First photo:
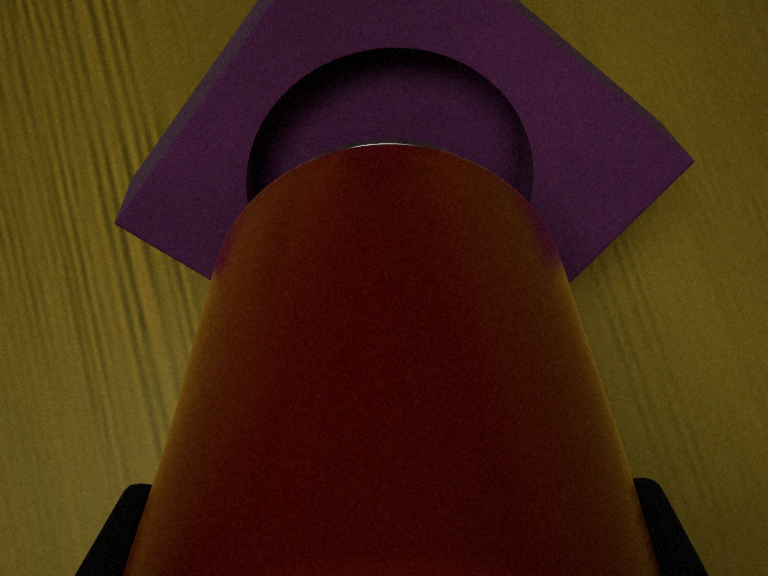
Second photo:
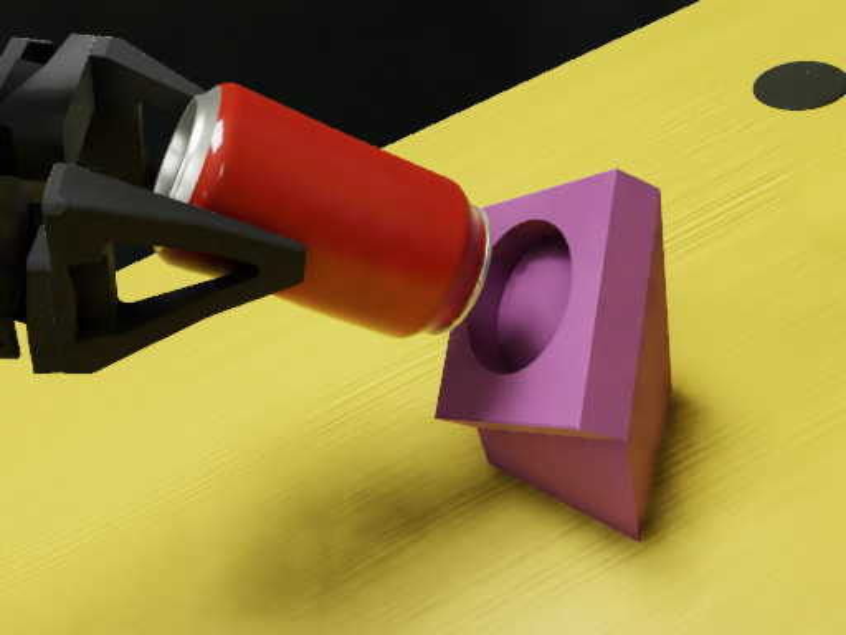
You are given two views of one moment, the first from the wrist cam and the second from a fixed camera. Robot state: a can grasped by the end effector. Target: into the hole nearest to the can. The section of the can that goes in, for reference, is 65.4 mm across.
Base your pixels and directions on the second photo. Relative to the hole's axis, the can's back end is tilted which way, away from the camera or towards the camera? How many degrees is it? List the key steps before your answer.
If it were straight, the can would be seen about 59° from end-on
It's seen about 62° from end-on
Its back end leans 62 - 59 = 3° away from the camera, so its leading end points towards the camera
Answer: 3° away

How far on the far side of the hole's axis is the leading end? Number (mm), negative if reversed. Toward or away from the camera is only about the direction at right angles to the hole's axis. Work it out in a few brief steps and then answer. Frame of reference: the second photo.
The second photo: leading end at (453, 271), hole at (515, 296)
The first photo: leading end at (387, 259), hole at (391, 189)
Let g be the gap along the axis, d the offset away from the second photo's camera, and s the offset downward in the second photo
s ≈ -1.4 mm
In the second photo it looks 26.5 mm out along the axis: 0.81 g + 0.59 d = 26.5
In the first photo it looks -3.1 mm across the axis (right is positive): -0.9 d + 0.44 s = -3.1
Solving: g = 30.7 mm, d = 2.8 mm
Answer: 2.8

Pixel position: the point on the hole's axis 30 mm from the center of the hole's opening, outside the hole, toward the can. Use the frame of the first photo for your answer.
(402, 254)

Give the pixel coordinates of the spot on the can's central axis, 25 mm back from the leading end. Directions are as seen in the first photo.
(387, 331)

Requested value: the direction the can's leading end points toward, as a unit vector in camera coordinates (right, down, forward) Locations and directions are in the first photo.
[0.00, -0.54, 0.84]

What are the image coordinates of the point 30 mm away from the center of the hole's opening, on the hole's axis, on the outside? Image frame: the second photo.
(457, 276)

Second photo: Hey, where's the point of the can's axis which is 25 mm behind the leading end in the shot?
(399, 250)

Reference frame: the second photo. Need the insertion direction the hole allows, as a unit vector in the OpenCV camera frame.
[0.83, 0.25, 0.51]

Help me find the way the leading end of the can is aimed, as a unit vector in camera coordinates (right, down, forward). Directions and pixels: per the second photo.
[0.84, 0.29, 0.45]

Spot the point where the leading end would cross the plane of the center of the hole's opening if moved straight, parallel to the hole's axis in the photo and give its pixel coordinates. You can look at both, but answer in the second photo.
(513, 291)

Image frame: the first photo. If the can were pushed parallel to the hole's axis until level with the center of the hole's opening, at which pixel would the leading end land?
(377, 191)

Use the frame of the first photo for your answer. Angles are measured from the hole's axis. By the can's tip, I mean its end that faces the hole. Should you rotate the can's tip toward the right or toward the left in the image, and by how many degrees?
Toward the left, 4°

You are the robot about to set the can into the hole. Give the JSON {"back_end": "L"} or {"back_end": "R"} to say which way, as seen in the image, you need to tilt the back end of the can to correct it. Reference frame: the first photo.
{"back_end": "R"}
